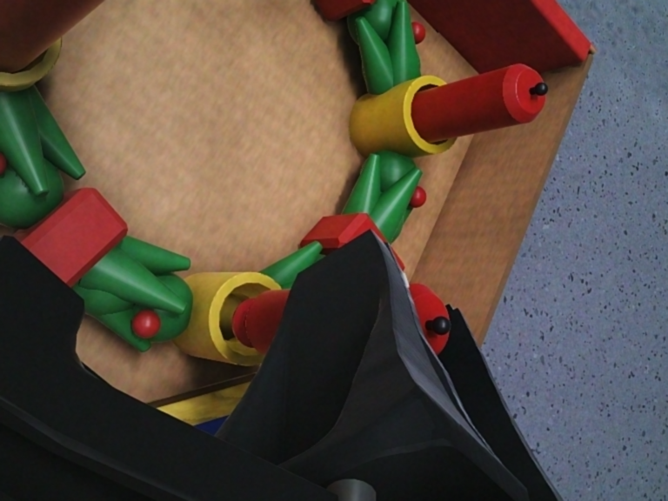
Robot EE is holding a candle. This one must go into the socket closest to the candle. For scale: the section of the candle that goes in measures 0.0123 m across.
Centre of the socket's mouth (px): (251,318)
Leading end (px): (250,322)
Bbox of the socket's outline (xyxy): [219, 283, 282, 355]
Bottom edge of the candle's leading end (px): (248,347)
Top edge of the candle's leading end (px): (252,298)
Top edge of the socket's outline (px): (255,282)
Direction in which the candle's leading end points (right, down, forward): [-0.63, 0.06, 0.77]
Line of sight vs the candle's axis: 33 degrees
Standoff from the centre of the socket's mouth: 4.3 mm
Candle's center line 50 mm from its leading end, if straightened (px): (376,335)
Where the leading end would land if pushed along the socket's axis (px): (242,322)

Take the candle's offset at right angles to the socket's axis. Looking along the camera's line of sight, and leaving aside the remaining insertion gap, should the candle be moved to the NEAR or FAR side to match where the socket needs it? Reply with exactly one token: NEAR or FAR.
FAR

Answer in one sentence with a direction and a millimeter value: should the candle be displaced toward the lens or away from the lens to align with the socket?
It should be displaced 2.7 mm away from the lens.

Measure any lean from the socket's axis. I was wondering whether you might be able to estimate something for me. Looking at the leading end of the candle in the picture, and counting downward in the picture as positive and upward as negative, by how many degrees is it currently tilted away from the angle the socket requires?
+3°

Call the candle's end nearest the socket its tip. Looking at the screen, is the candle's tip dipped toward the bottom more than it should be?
Yes

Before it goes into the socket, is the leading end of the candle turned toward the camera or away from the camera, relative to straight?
toward

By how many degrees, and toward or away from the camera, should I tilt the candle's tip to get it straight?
3 degrees, away from the camera.
